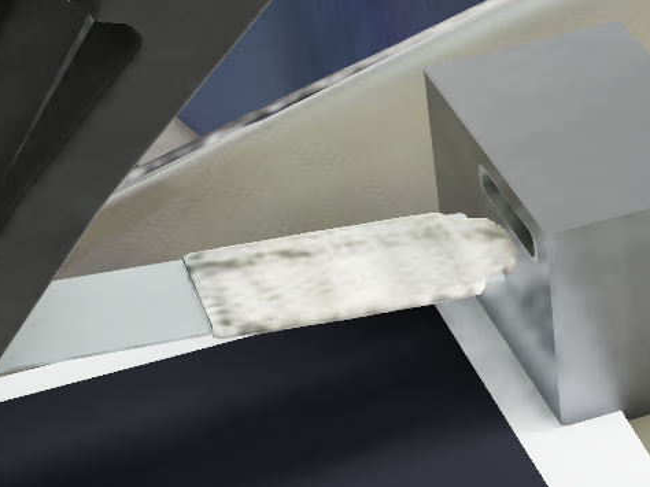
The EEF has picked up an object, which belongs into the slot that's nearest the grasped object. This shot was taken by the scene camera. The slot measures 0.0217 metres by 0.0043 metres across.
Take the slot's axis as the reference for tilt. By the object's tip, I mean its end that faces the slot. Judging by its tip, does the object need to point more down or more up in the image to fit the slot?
up

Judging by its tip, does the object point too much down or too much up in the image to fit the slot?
down

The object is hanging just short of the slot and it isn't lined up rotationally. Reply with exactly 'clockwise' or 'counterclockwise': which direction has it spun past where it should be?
clockwise

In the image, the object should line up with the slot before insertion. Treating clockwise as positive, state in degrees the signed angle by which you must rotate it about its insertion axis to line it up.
-3°

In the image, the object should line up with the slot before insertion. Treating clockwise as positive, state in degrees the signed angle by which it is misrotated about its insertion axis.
+3°

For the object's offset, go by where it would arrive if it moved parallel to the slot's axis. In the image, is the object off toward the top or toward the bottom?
Bottom

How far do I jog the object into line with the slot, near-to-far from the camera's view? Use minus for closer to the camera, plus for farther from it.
+7.0 mm

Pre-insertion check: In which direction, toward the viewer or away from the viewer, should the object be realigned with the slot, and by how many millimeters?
Away from the viewer, 7.0 mm

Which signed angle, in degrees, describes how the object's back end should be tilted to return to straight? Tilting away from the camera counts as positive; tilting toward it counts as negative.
+4°
